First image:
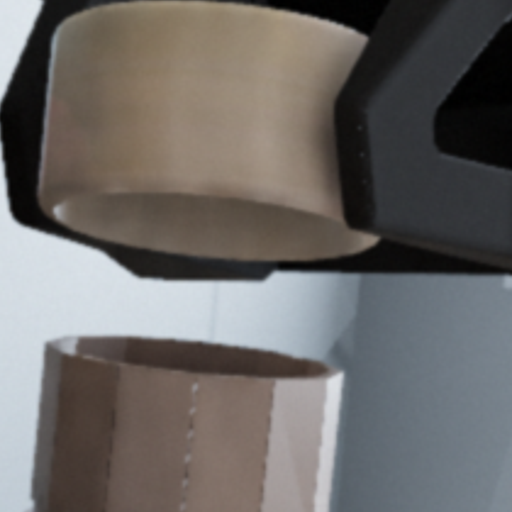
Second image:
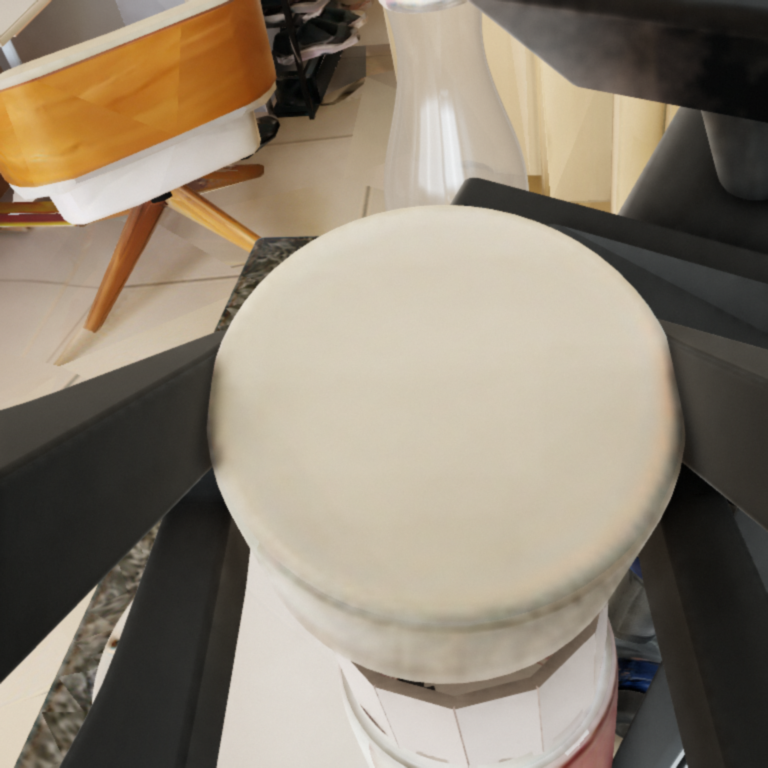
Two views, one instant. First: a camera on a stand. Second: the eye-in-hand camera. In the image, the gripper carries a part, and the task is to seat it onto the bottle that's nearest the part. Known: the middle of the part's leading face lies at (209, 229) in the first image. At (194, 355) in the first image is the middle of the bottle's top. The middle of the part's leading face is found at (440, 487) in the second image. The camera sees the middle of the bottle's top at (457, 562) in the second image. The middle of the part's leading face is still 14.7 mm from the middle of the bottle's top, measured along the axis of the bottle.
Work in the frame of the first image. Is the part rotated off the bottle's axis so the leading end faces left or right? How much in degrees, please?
0°
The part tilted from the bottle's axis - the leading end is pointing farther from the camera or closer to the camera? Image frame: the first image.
closer
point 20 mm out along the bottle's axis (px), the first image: (210, 182)
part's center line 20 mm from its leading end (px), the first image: (225, 59)
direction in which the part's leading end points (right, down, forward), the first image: [-0.09, 0.99, -0.14]
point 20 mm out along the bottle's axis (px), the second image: (438, 455)
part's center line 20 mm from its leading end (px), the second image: (442, 395)
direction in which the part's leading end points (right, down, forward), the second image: [0.05, 0.49, 0.87]
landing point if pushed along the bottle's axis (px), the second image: (454, 562)
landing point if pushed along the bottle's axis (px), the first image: (197, 356)
